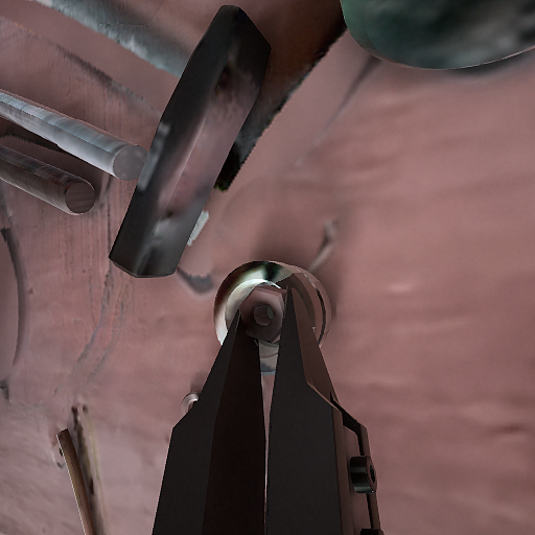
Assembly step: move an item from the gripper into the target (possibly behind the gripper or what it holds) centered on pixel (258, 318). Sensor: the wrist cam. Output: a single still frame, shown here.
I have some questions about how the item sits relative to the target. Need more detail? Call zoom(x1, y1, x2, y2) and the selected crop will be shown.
zoom(170, 210, 370, 410)
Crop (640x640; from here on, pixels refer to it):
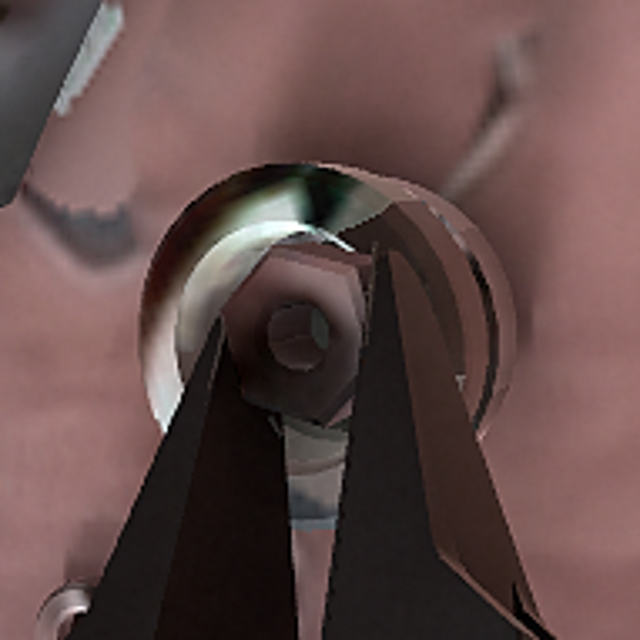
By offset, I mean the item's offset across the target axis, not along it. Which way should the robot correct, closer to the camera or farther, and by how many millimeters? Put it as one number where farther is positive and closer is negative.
+10 mm
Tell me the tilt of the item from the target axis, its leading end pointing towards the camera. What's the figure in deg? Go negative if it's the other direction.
0
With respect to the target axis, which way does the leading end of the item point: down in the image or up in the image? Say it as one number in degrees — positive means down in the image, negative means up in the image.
1
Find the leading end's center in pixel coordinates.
[342, 323]
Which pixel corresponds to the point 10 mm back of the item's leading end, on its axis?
[293, 336]
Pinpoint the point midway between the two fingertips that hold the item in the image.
[310, 268]
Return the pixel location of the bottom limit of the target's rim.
[317, 470]
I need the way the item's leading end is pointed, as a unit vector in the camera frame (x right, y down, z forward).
[0.44, 0.02, 0.90]
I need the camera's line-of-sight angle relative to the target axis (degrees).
29°
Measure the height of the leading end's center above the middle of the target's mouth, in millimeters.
5 mm
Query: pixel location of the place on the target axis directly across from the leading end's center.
[255, 355]
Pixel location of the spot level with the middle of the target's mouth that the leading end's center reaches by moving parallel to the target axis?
[365, 316]
